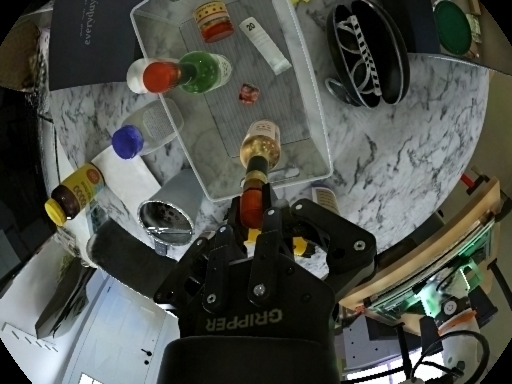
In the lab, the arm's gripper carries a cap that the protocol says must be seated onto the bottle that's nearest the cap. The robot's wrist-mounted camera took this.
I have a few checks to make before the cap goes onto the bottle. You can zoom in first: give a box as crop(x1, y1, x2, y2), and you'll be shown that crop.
crop(220, 140, 320, 240)
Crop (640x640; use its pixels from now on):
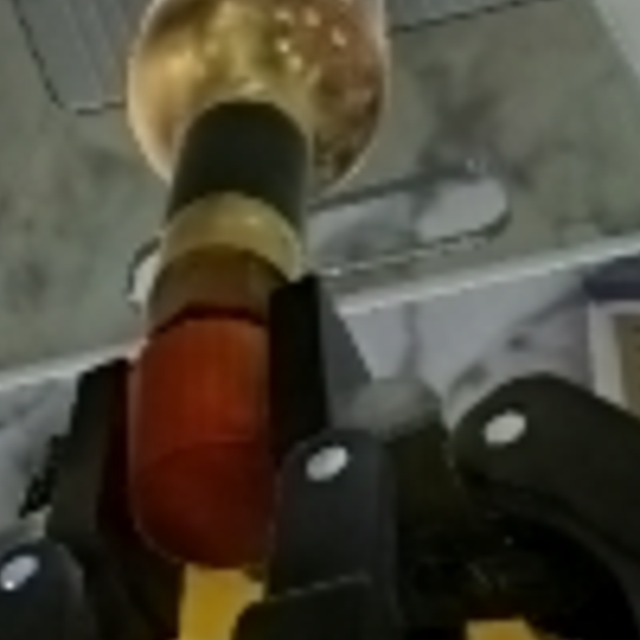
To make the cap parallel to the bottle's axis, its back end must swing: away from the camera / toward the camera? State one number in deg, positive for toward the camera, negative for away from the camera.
2
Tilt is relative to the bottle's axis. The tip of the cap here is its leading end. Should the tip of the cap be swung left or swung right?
It should be swung right.
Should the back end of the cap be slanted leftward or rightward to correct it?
It should be slanted leftward.
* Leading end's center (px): (218, 388)
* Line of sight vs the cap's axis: 39°
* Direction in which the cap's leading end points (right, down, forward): [0.01, -0.59, 0.81]
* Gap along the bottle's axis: 2 mm
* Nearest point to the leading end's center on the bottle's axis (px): (216, 370)
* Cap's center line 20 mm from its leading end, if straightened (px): (204, 489)
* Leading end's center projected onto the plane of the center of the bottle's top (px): (219, 379)
